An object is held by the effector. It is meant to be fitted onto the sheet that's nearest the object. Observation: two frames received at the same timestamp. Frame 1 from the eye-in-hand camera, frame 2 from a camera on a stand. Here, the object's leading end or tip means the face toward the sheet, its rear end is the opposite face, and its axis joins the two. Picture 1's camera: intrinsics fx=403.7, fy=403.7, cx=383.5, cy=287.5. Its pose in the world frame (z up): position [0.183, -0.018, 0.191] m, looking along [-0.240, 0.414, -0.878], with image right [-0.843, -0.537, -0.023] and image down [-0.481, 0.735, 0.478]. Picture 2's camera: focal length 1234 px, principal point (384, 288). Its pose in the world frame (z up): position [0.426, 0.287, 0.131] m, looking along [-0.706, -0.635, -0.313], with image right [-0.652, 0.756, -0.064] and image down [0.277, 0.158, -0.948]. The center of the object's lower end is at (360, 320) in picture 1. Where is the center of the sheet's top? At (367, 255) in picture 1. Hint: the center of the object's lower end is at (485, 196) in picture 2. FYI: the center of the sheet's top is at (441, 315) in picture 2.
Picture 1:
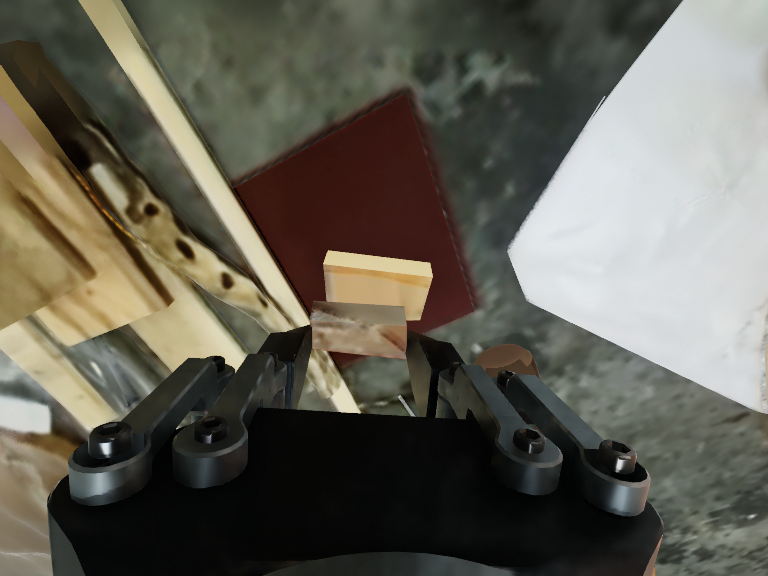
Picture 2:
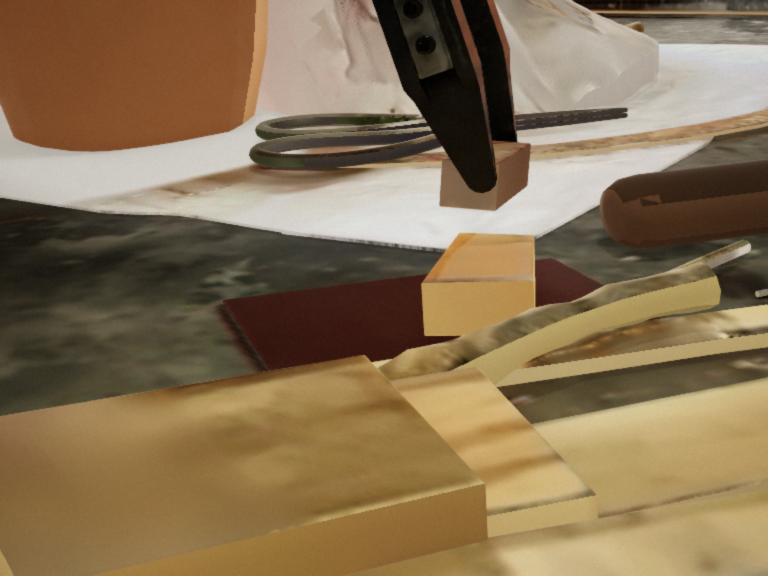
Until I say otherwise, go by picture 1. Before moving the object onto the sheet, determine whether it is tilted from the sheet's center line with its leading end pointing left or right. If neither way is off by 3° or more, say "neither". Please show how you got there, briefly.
Leading end at (360, 320)
10 mm back along its center line: (360, 335)
If it were straight, that would be at (359, 333)
The difference has a component of 1.7 px right
At about 2.35 px/mm, that's 1.7 / 2.35 = 0.7 mm
Its rear end leans asin(0.7 / 10) = 4° that way, so its leading end points left
Answer: Left
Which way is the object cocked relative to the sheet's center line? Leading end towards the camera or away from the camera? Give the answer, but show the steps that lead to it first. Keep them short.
If it were straight, the object would be seen about 33° from end-on
It's seen about 39° from end-on
Its rear end leans 39 - 33 = 6° away from the camera, so its leading end points towards the camera
Answer: Towards
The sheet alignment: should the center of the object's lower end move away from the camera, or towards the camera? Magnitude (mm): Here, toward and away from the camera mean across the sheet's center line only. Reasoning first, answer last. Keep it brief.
Picture 1: leading end at (360, 320), sheet at (367, 255)
Picture 2: leading end at (485, 196), sheet at (441, 315)
Let g be the gap along the axis, d the offset away from picture 1's camera, and s the offset to the right in picture 1
s ≈ 1.1 mm
In picture 1 it looks 29.0 mm out along the axis: 0.41 g + 0.91 d - 0.01 s = 29.0
In picture 2 it looks 34.5 mm out along the axis: 0.94 g - 0.09 d + 0.32 s = 34.5
Solving: g = 37.8 mm, d = 14.9 mm
Answer: Towards, 14.9 mm
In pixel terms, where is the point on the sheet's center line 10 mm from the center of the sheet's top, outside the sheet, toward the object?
(366, 263)
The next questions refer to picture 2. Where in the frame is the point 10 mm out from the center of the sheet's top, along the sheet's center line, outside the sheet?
(440, 284)
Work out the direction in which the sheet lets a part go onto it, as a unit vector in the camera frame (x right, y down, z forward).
[0.06, 0.95, 0.31]
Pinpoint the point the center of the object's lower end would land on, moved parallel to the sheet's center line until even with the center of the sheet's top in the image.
(490, 316)
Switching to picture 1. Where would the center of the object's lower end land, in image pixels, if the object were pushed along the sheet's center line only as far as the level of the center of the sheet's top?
(365, 281)
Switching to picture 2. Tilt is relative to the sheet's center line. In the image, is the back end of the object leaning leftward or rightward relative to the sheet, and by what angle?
Rightward, 6°
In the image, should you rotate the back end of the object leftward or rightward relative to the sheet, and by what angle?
Leftward, 6°
